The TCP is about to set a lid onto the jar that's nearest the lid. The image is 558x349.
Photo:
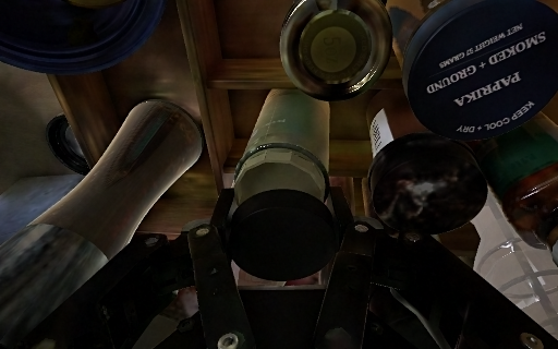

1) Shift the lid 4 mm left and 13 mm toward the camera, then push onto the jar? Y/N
No. Tilt the lid's tail end 8° left, pivoting on its leading end. Then make that move, and guide it straight on.
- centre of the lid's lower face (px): (282, 229)
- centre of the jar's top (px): (278, 197)
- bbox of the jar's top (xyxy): [234, 159, 324, 230]
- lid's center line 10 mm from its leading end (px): (282, 244)
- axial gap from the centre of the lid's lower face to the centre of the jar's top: 8 mm
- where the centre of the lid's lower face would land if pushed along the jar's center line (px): (283, 218)
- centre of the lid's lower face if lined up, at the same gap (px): (276, 208)
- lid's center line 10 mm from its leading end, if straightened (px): (279, 244)
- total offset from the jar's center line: 13 mm
